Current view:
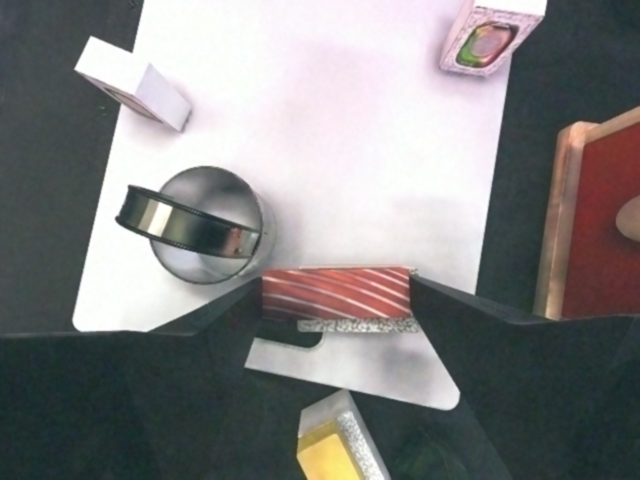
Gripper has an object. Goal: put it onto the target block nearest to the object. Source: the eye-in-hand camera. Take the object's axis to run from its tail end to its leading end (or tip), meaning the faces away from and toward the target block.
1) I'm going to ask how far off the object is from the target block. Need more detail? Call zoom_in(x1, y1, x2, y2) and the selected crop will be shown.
zoom_in(170, 150, 450, 430)
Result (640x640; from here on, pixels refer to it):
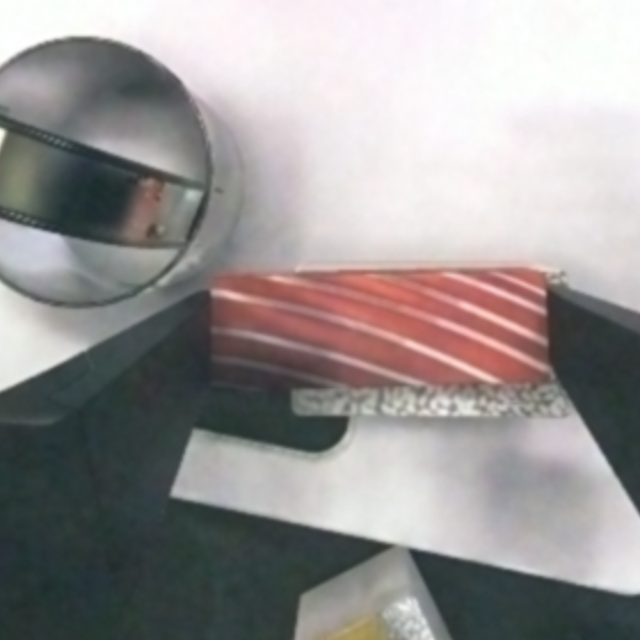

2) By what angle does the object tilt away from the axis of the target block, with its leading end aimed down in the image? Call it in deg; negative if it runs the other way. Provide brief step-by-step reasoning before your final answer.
Leading end at (376, 319)
10 mm back along its center line: (382, 329)
If it were straight, that would be at (378, 329)
The difference has a component of 0.1 px up in the image
At about 4.57 px/mm, that's 0.1 / 4.57 = 0.0 mm
Its tail end leans asin(0.0 / 10) = 0° that way
Final answer: 0

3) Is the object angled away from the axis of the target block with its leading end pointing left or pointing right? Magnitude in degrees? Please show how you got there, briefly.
Leading end at (376, 319)
10 mm back along its center line: (382, 329)
If it were straight, that would be at (378, 329)
The difference has a component of 3.5 px right
At about 4.53 px/mm, that's 3.5 / 4.53 = 0.8 mm
Its tail end leans asin(0.8 / 10) = 5° that way, so its leading end points left
Final answer: Left, 5 degrees

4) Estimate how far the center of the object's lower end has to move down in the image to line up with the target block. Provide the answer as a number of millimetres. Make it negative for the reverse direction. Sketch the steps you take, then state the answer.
Leading end at (376, 319), target block at (429, 343)
Gap along the axis ≈ 5.3 mm
Pushed straight on, it lands at (376, 315)
Its miss has a component of 27.0 px up in the image
Scale that way ≈ 3.99 px/mm
Offset = 27.0 / 3.99 = 6.8 mm
Final answer: 6.8
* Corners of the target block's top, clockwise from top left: (289, 268), (570, 268), (574, 420), (288, 417)
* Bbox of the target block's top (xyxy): [288, 268, 574, 420]
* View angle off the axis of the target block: 16 degrees
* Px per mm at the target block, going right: 4.0
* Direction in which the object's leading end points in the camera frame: [-0.05, 0.05, 1.00]
